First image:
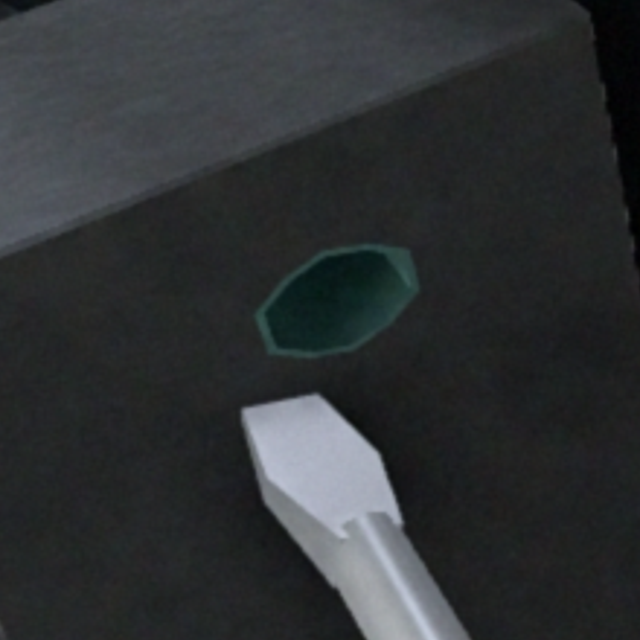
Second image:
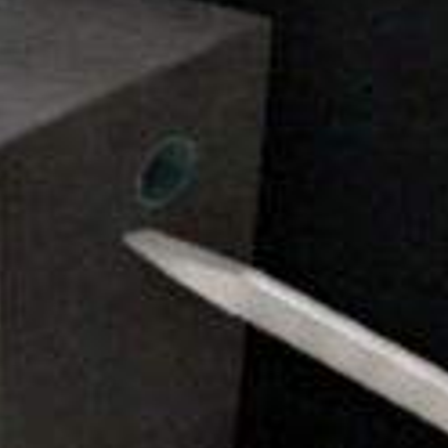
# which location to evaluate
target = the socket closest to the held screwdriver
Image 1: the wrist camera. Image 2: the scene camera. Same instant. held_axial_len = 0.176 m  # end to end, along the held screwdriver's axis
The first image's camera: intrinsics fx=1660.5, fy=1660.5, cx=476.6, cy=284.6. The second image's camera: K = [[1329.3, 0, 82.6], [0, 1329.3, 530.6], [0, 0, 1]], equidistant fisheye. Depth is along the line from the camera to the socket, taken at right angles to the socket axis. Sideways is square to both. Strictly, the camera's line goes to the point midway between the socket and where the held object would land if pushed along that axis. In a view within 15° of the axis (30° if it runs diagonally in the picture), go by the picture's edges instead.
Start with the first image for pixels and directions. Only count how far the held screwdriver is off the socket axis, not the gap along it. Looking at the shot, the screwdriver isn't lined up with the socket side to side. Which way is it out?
Left
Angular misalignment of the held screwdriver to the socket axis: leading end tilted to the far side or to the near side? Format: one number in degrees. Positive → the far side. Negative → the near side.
-10
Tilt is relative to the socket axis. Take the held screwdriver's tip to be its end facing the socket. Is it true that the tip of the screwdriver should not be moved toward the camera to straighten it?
Yes
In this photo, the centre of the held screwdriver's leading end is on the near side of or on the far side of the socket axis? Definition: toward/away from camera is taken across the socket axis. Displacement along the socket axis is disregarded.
Far side
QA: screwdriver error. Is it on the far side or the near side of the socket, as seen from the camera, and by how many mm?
Far side, 4.2 mm
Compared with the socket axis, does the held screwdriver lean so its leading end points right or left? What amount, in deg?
Left, 1°
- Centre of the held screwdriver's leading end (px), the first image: [279, 406]
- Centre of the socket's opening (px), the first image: [339, 301]
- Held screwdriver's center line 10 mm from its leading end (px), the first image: [341, 509]
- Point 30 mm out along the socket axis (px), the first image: [535, 590]
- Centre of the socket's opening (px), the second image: [166, 171]
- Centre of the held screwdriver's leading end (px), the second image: [137, 235]
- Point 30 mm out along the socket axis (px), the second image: [418, 259]
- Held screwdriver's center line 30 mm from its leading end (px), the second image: [383, 367]
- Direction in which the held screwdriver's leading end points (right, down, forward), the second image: [-0.80, -0.50, 0.32]
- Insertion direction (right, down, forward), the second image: [-0.79, -0.40, 0.46]
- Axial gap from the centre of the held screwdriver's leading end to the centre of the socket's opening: 0.6 mm
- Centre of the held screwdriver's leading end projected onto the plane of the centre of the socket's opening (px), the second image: [132, 234]
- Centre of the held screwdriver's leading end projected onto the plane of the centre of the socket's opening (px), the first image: [277, 401]
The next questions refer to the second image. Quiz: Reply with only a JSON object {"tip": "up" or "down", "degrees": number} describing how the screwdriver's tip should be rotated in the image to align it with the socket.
{"tip": "down", "degrees": 7}
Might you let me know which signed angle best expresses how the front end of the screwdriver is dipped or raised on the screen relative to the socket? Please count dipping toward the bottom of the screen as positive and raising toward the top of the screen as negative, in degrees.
-7°
